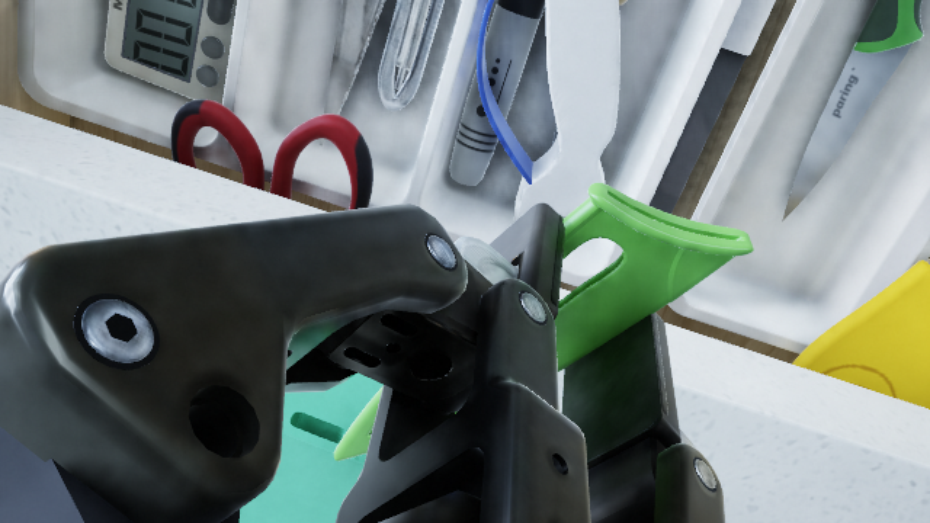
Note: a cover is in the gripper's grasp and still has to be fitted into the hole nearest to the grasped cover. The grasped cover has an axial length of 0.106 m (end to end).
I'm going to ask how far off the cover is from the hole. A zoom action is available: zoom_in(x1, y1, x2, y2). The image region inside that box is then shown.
zoom_in(230, 323, 430, 523)
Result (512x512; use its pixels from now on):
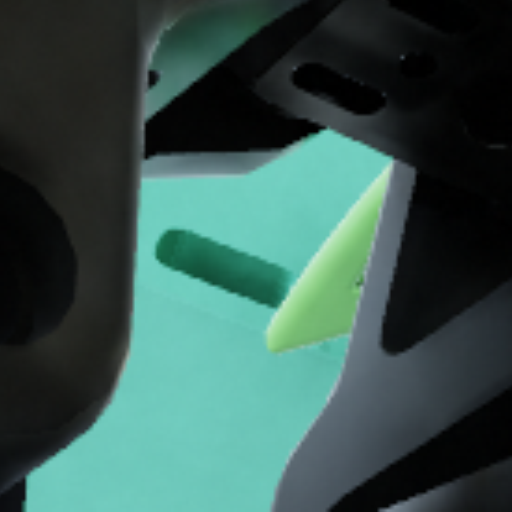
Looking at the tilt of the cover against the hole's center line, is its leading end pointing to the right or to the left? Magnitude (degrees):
Left, 27°
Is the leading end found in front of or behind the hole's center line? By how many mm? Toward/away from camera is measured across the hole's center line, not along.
In front, 18.0 mm
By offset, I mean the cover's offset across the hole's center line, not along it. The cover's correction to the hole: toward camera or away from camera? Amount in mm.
Away from camera, 18.0 mm.
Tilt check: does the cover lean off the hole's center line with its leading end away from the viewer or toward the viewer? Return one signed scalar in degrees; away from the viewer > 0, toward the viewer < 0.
3
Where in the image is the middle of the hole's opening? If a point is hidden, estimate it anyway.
[227, 268]
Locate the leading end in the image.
[276, 336]
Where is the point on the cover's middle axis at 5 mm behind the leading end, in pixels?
[312, 313]
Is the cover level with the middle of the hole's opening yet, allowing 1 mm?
No
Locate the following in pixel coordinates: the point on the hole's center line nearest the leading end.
[255, 194]
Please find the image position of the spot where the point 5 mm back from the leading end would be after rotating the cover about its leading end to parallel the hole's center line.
[291, 299]
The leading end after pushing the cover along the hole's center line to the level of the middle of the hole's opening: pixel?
[245, 413]
